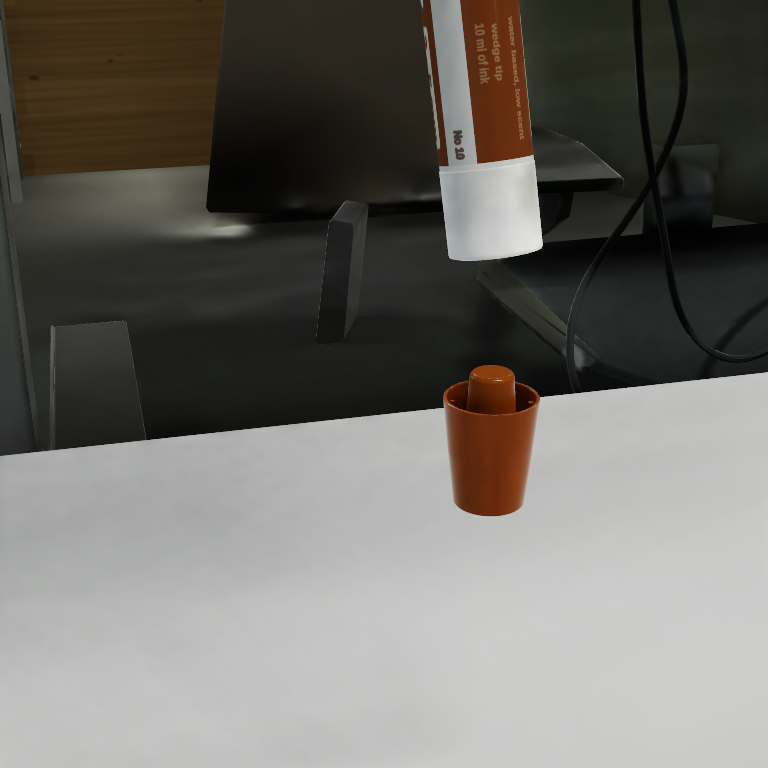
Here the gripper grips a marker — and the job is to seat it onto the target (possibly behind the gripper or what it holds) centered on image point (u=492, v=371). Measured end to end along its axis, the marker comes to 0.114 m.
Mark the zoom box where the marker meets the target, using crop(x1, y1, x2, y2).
crop(250, 60, 620, 430)
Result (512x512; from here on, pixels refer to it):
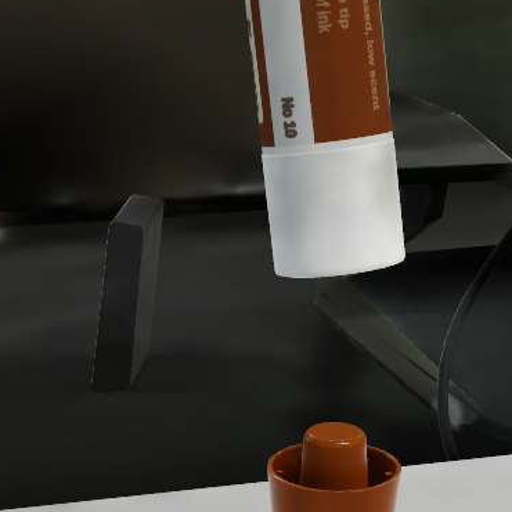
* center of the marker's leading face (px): (340, 266)
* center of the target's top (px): (335, 431)
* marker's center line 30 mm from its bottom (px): (316, 41)
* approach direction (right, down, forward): [0.01, 0.93, 0.38]
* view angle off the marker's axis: 82 degrees
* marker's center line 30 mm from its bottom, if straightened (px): (346, 42)
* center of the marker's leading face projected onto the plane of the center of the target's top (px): (335, 431)
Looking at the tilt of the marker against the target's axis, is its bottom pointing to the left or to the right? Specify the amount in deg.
right, 7 degrees
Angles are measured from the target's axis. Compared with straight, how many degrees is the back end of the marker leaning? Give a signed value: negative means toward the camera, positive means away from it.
+8°
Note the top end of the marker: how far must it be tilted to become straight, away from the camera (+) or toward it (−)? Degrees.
-8°
